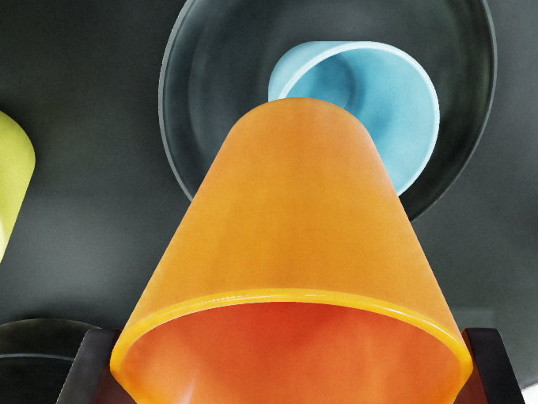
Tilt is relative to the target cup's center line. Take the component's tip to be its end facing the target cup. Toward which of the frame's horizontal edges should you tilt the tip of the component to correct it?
Toward the bottom edge

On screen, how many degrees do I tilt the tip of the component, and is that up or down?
13°, down

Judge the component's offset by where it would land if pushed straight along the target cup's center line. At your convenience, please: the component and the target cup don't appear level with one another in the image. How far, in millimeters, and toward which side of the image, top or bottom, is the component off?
Toward the top, 3.7 mm

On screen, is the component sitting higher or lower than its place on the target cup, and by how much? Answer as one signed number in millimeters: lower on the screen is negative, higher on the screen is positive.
+3.7 mm

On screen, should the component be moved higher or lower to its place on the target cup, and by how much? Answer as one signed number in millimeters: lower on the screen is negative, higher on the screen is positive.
-3.7 mm

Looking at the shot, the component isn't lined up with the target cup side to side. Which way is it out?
Left

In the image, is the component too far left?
Yes

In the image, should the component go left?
No

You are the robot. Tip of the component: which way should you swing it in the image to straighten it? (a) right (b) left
b

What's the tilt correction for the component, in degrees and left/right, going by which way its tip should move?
12° left
